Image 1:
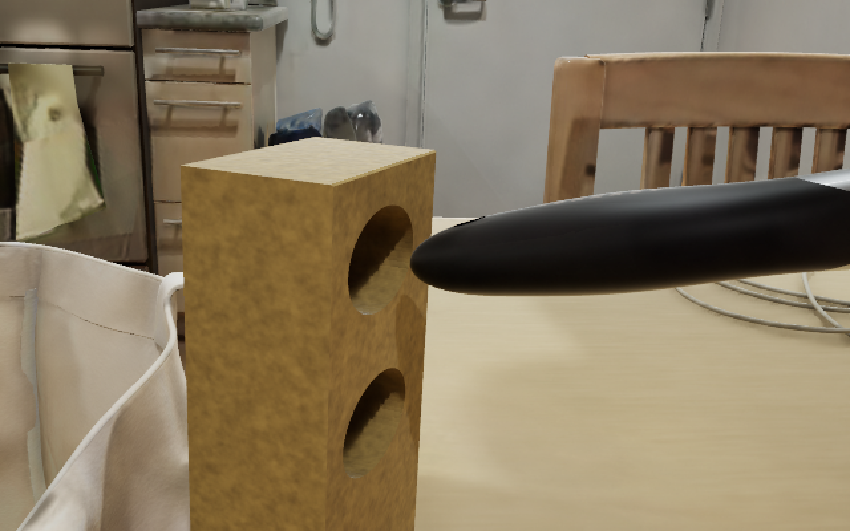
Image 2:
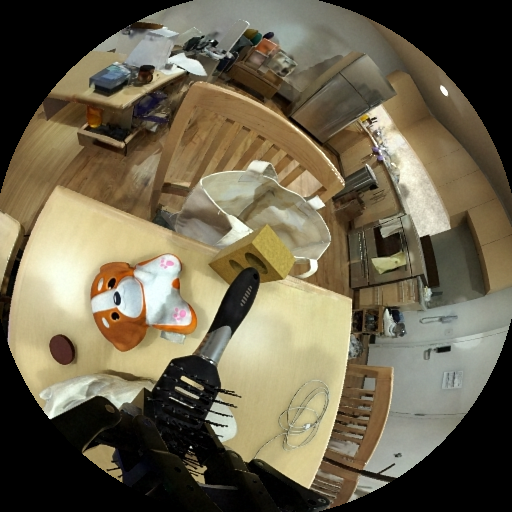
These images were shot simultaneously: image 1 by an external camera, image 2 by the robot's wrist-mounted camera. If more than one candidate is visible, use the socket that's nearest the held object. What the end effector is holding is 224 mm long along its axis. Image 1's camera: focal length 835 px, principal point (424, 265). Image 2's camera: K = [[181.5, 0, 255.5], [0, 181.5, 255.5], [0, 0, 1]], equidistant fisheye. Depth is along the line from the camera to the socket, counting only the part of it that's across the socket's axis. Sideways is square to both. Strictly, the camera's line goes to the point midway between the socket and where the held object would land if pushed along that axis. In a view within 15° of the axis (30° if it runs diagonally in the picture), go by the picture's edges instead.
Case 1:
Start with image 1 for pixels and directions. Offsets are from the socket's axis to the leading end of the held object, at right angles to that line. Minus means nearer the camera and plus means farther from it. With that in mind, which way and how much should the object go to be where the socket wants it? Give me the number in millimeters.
-3.7 mm
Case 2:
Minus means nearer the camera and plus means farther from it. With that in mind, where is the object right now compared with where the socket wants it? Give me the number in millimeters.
+3.7 mm
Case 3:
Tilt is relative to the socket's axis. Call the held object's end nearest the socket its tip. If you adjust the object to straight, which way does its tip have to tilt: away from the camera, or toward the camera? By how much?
Toward the camera, 4 degrees
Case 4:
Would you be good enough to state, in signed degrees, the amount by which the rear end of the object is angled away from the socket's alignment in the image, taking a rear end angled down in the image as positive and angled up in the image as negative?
-14°
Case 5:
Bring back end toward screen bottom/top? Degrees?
Toward screen bottom, 14°
